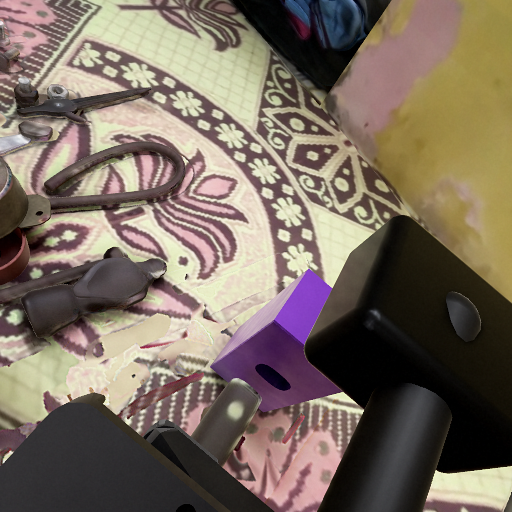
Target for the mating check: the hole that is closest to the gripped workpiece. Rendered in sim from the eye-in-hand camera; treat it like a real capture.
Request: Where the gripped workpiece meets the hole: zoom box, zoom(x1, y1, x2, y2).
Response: zoom(210, 320, 340, 450)
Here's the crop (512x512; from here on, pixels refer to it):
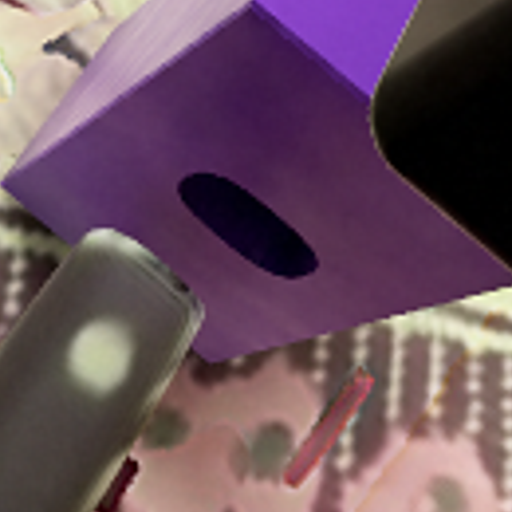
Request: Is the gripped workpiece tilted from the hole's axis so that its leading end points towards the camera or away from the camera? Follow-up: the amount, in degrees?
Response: 1° towards
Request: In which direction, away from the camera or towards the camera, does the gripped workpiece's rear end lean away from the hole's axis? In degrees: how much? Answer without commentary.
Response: 1° away
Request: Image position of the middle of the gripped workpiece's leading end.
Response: (146,270)
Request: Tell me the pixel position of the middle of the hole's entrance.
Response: (246,226)
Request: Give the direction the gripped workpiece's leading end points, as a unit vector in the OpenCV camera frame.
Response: [0.53, -0.62, 0.58]
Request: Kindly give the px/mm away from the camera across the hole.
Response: 3.1
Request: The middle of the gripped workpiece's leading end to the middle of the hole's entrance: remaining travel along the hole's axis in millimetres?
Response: 11.4 mm
